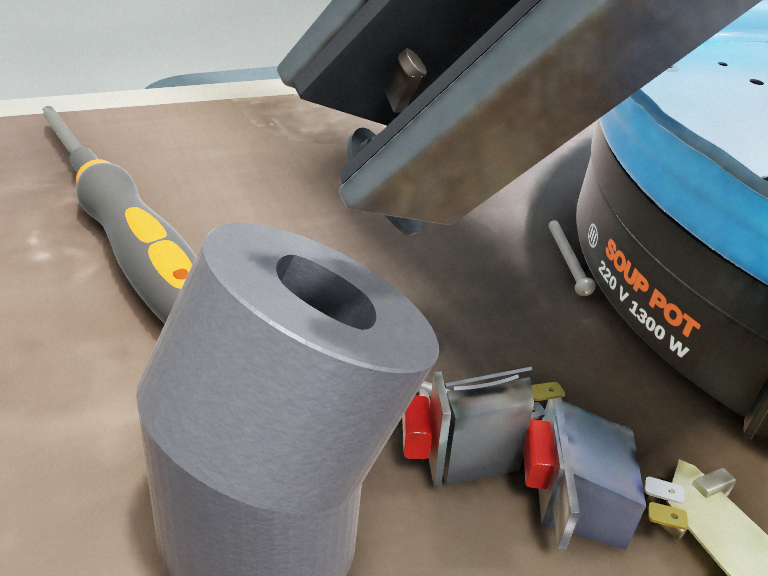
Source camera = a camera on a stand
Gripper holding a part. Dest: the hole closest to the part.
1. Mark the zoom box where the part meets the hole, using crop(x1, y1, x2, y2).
crop(220, 150, 500, 430)
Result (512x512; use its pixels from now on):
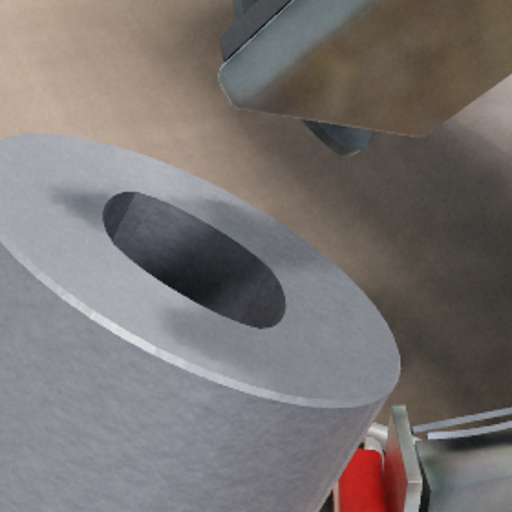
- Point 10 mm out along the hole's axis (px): (237, 178)
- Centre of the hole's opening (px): (195, 256)
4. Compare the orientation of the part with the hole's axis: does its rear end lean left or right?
Right
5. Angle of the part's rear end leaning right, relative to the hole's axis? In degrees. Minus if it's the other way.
23
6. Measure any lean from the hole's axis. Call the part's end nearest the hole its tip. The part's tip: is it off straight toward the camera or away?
Away, by 11°.
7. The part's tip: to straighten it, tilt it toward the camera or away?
Toward, by 11°.
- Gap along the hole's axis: 24.6 mm
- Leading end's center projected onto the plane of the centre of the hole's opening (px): (195, 255)
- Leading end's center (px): (301, 57)
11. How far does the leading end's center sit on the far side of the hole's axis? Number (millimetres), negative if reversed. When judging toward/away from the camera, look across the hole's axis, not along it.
0.3
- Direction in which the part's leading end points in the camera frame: [-0.75, 0.51, 0.43]
